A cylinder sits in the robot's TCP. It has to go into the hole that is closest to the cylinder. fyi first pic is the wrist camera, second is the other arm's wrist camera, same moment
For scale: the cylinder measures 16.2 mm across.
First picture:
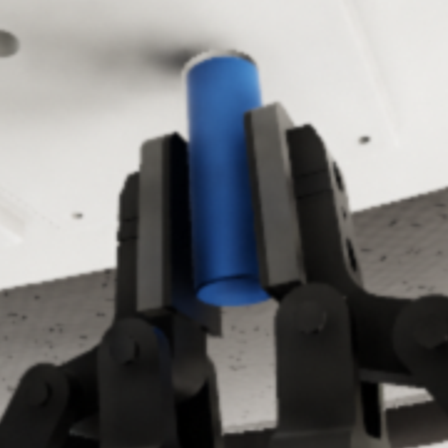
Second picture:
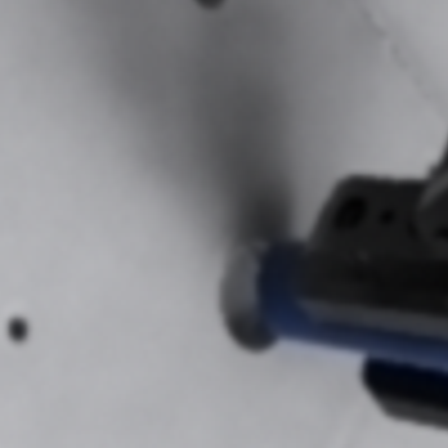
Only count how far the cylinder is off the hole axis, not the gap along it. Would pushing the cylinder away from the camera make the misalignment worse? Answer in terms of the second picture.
Yes
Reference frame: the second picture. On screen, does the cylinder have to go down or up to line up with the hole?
Down
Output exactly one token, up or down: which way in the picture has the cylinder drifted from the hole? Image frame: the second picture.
up
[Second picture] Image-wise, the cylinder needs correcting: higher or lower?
Lower
